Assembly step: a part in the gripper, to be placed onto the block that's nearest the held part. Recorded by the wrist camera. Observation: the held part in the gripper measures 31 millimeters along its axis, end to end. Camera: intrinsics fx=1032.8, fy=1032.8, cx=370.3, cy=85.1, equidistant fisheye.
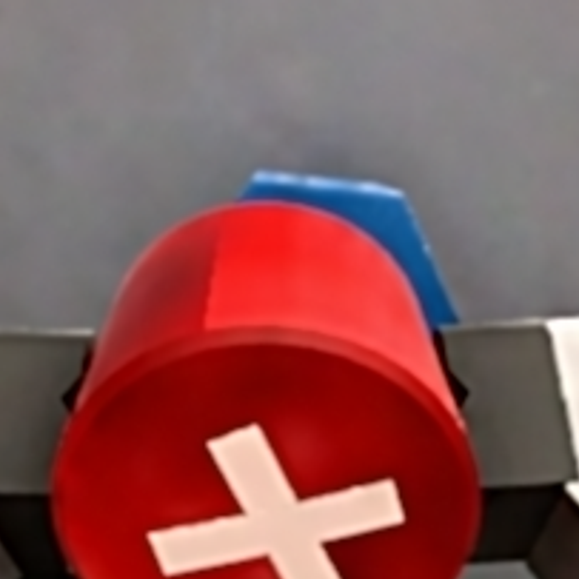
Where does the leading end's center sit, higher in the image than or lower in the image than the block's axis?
lower
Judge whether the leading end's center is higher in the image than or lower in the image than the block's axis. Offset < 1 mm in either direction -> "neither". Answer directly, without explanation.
lower
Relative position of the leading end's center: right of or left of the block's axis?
left
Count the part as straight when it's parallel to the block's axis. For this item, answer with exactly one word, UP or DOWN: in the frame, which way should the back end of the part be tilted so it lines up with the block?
UP
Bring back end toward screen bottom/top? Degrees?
Toward screen top, 13°
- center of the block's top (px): (315, 317)
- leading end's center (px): (266, 351)
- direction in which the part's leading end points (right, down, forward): [-0.09, -0.16, 0.98]
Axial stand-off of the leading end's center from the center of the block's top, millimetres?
Hard to tell from nearly end-on: about 9 to 22 mm. A look from the side would help.
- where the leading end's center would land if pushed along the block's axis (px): (267, 330)
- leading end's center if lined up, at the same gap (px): (319, 336)
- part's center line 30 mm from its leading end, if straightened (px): (262, 436)
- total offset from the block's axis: 5 mm
